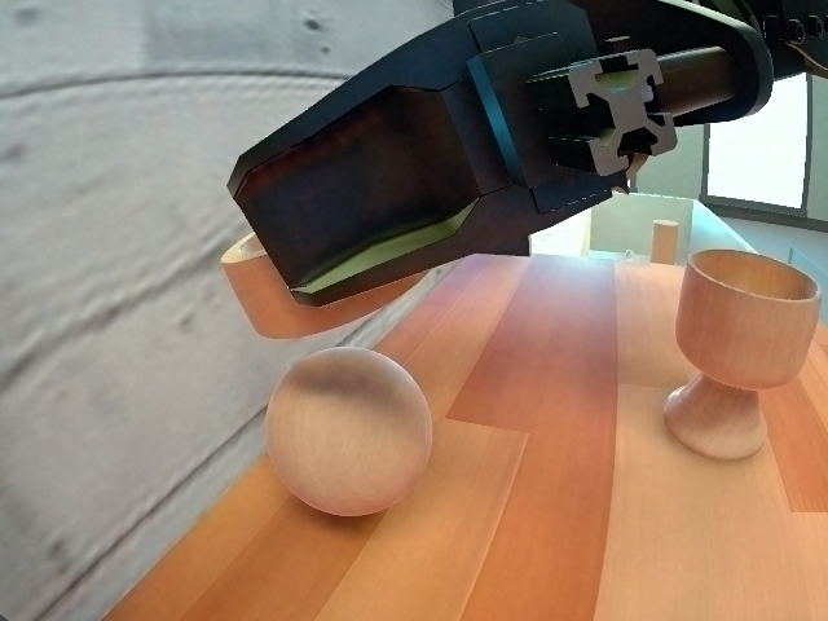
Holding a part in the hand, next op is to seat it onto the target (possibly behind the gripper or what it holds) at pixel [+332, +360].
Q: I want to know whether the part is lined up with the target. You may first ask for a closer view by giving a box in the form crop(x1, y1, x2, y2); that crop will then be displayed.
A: crop(140, 120, 480, 460)
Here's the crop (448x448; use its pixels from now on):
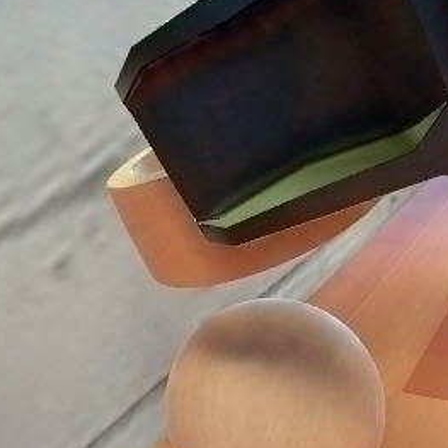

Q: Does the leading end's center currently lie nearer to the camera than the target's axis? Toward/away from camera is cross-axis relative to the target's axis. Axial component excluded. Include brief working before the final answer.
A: Leading end at (266,214), target at (253,315)
Gap along the axis ≈ 16.1 mm
Pushed straight on, it lands at (280,303)
Its miss has a component of 7.1 px further from the camera
Scale that way ≈ 2.88 px/mm
Offset = 7.1 / 2.88 = 2.5 mm
=> no

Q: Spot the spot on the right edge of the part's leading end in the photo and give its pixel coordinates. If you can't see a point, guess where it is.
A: (385,167)

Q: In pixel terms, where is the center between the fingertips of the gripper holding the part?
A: (179,109)

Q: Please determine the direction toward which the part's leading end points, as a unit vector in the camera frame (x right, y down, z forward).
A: [0.31, 0.85, 0.43]

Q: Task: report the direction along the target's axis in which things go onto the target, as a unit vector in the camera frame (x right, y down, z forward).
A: [0.08, 0.91, 0.41]

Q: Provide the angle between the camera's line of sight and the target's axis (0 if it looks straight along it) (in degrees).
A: 61
